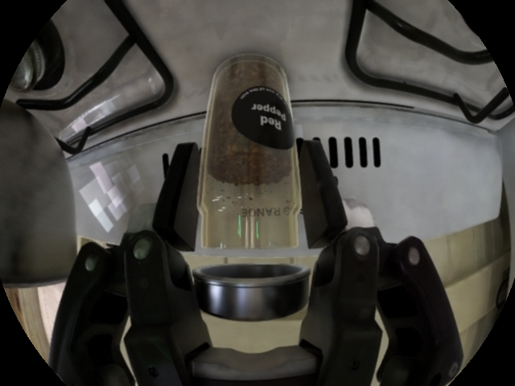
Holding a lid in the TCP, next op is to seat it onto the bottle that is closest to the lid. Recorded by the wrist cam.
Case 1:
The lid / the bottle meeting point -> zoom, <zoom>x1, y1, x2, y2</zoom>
<zoom>160, 160, 380, 380</zoom>
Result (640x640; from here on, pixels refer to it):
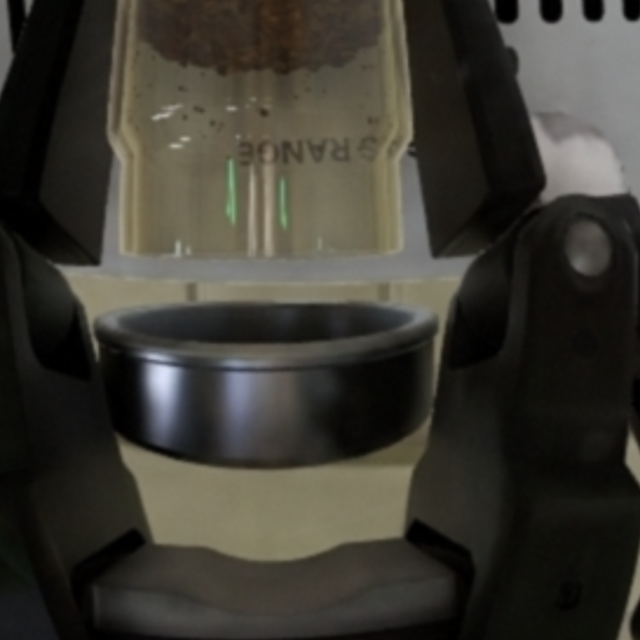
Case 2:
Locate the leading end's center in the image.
(265, 316)
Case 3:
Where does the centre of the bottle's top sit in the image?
(260, 255)
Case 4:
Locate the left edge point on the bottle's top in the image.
(122, 252)
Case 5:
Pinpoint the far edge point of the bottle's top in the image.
(261, 251)
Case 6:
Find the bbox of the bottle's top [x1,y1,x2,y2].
[121, 250, 402, 260]
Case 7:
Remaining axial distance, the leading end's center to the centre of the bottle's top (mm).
8.4 mm
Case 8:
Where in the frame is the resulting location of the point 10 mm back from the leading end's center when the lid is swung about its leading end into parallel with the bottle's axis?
(266, 385)
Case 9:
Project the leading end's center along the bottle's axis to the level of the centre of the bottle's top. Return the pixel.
(264, 255)
